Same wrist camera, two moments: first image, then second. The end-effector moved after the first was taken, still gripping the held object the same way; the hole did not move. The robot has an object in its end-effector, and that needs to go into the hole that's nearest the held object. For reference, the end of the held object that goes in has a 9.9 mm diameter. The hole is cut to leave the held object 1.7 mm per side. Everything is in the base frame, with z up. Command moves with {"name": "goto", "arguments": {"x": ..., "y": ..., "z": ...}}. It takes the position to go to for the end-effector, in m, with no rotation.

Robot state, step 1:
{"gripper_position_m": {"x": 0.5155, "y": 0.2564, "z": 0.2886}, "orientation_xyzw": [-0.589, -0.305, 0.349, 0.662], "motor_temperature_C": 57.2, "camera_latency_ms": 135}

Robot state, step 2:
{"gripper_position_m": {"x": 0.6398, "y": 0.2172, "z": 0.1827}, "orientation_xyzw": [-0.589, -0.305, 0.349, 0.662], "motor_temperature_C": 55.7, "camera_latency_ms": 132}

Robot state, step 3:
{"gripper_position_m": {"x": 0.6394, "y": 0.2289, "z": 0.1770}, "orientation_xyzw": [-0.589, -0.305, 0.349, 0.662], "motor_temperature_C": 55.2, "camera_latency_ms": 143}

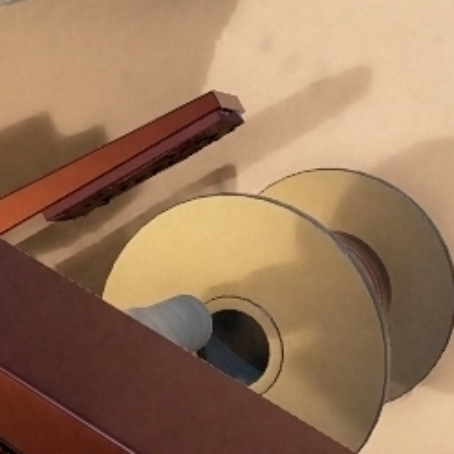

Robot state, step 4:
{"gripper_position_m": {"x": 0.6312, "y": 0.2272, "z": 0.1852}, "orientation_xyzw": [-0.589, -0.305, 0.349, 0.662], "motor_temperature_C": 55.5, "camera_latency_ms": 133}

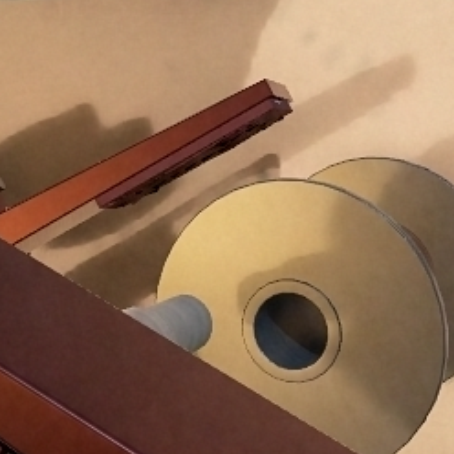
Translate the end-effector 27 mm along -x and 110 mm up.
{"name": "goto", "arguments": {"x": 0.6042, "y": 0.2272, "z": 0.2952}}
